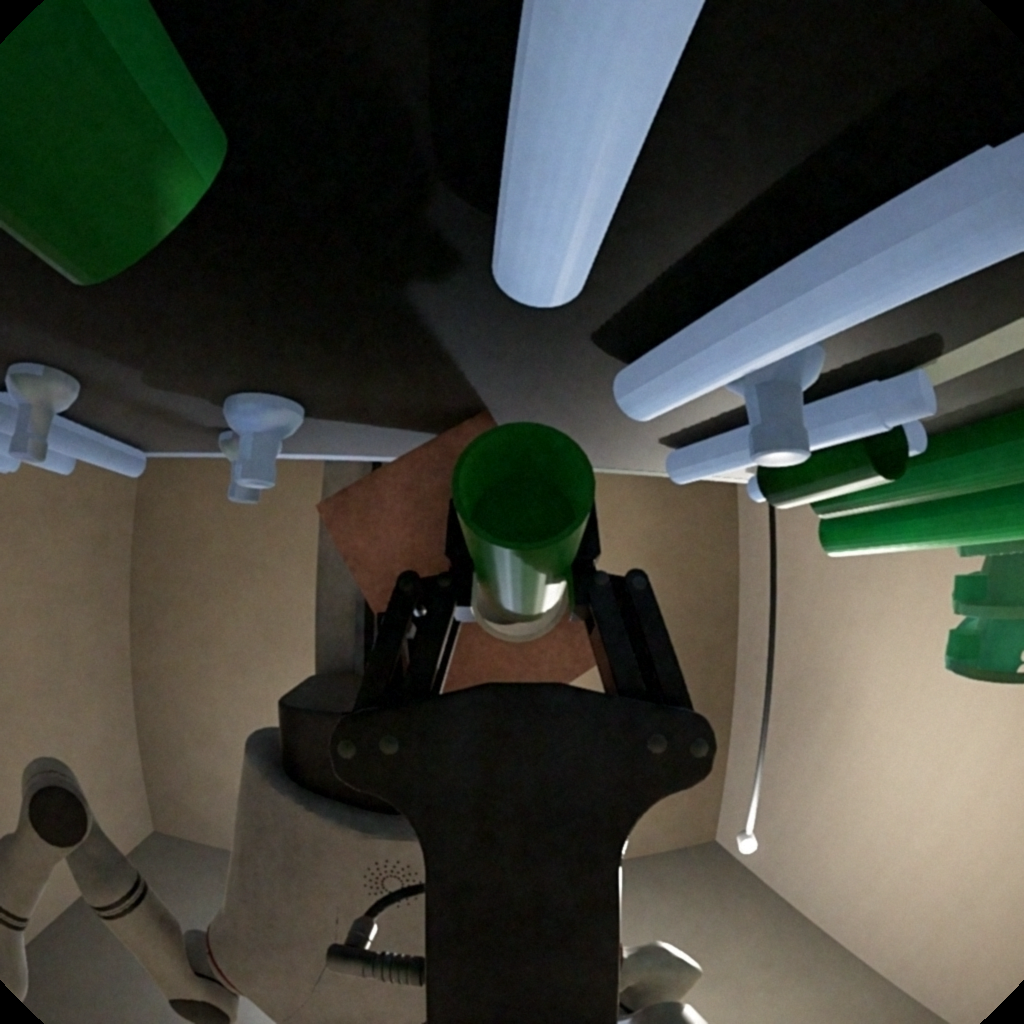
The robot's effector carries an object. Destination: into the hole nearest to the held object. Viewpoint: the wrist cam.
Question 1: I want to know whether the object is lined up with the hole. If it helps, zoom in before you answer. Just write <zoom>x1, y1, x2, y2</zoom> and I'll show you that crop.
<zoom>330, 360, 650, 680</zoom>
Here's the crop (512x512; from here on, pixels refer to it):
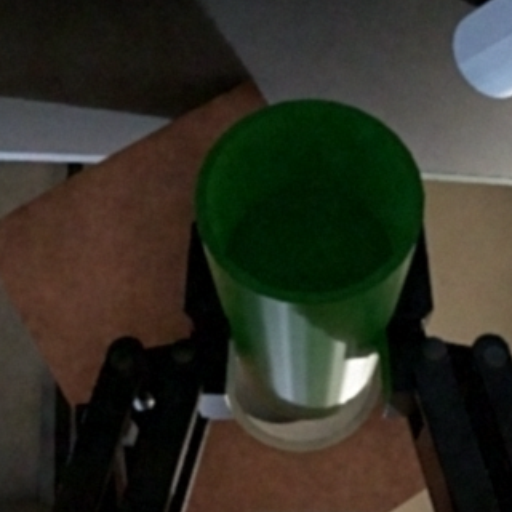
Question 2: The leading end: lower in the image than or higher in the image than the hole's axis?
Higher
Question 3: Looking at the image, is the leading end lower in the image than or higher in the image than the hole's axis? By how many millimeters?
3.5 mm higher
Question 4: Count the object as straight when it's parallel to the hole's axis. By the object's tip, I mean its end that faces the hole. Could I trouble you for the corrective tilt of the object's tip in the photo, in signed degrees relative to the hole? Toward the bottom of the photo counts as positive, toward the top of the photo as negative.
-16°
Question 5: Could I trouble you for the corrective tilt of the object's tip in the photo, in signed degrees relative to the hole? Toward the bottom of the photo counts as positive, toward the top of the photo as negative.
-16°
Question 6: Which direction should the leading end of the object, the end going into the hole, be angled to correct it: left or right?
left
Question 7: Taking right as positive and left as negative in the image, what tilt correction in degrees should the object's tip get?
-9°
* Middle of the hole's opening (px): (302, 368)
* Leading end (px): (307, 354)
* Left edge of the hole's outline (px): (229, 368)
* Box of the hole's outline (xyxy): [230, 296, 372, 440]
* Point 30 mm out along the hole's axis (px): (327, 374)
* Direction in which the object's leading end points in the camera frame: [0.02, 0.40, 0.92]
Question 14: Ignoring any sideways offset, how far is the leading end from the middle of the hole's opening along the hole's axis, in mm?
Hard to tell from nearly end-on: about 0 to 19 mm. A look from the side would help.
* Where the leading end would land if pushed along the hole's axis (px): (301, 354)
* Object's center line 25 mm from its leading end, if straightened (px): (330, 357)
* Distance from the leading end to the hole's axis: 3.5 mm
